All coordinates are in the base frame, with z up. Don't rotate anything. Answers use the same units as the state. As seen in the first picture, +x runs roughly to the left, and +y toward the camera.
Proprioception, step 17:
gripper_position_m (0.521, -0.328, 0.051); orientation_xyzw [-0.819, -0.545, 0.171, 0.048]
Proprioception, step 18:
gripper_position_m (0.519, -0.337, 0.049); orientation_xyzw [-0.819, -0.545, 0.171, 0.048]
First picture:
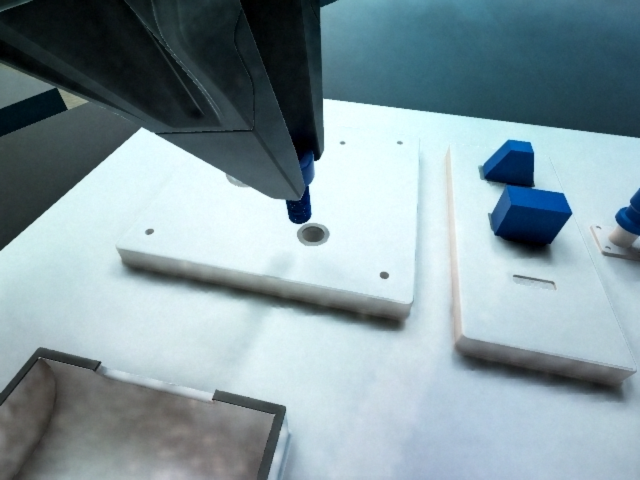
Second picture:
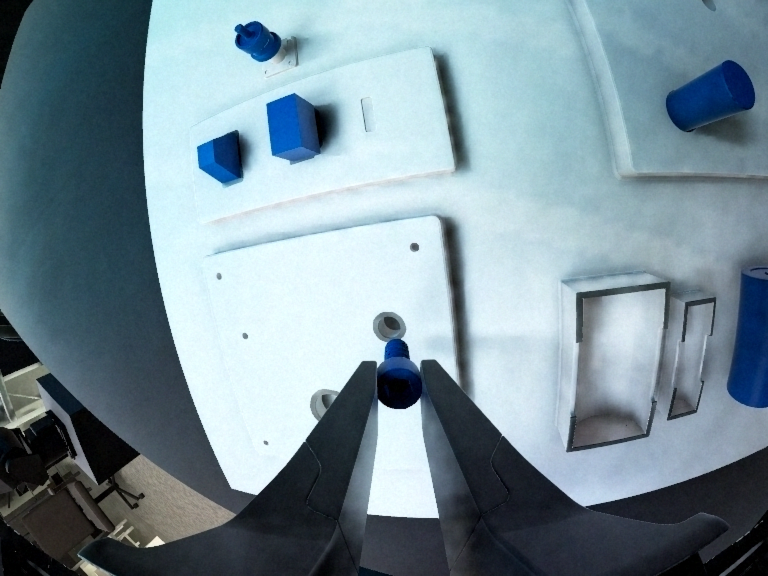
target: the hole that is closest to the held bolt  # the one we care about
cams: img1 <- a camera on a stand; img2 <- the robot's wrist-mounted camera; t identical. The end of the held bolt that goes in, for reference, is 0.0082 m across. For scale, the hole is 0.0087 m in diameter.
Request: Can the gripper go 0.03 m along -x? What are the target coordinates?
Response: (0.489, -0.337, 0.049)
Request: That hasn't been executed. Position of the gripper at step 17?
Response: (0.521, -0.328, 0.051)
